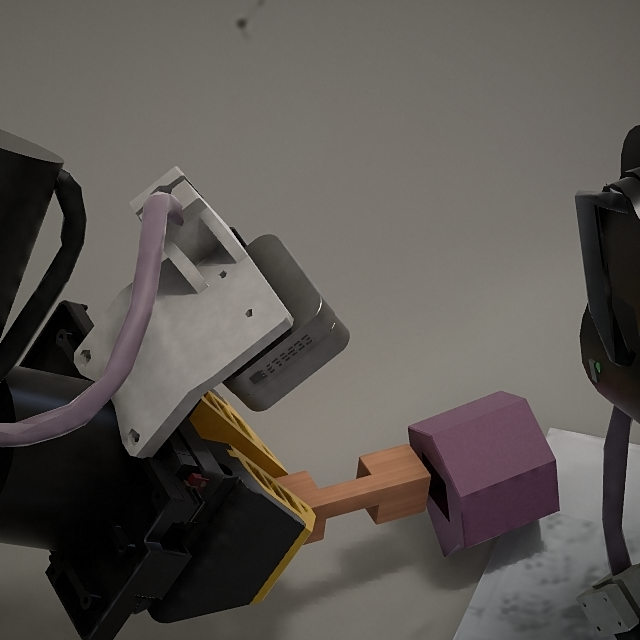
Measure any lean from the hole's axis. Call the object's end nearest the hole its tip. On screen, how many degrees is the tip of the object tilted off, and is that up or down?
6°, down
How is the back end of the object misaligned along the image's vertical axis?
Tilted up
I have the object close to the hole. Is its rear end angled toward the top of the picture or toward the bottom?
Top
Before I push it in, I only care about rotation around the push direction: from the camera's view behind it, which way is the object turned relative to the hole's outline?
Clockwise
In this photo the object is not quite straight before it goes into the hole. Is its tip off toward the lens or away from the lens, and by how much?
Away from the lens, 9°
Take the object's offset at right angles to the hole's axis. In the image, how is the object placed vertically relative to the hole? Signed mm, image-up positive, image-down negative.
+6 mm
